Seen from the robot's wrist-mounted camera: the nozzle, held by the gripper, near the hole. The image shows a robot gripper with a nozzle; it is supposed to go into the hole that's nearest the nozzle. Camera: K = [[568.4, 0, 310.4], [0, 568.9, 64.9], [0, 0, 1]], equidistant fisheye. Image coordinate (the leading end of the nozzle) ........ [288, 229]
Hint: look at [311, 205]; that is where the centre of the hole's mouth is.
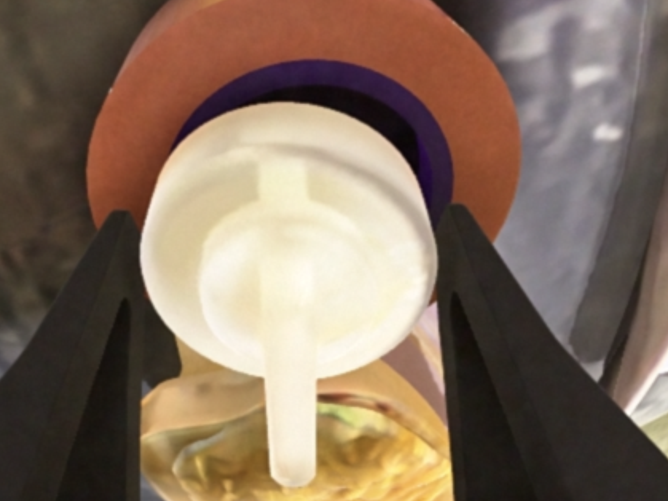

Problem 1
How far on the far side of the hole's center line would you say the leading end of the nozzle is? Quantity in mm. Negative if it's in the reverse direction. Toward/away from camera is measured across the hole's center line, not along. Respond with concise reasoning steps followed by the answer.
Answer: Leading end at [288, 229], hole at [311, 205]
Gap along the axis ≈ 12.8 mm
Pushed straight in, it lands at [284, 192]
Its miss has a component of 16.9 px nearer to the camera
Scale that way ≈ 3.69 px/mm
Offset = 16.9 / 3.69 = 4.6 mm
So: -4.6

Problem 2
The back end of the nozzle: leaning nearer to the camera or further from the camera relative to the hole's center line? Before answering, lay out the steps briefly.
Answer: If it were straight, the nozzle would be seen about 39° from end-on
It's seen about 38° from end-on
Its back end leans 39 - 38 = 1° nearer to the camera, so its leading end points further from the camera
So: nearer

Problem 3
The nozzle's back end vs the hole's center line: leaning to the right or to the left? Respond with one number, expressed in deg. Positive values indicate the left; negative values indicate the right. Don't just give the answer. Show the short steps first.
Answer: Leading end at [288, 229]
50 mm back along its center line: [291, 453]
If it were straight, that would be at [318, 456]
The difference has a component of 25.6 px to the left
At about 7.65 px/mm, that's 25.6 / 7.65 = 3.3 mm
Its back end leans asin(3.3 / 50) = 4° that way, so its leading end points to the right
So: 4
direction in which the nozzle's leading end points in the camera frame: [-0.04, -0.36, 0.93]
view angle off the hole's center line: 37°
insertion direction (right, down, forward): [-0.11, -0.38, 0.92]
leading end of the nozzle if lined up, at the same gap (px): [318, 242]
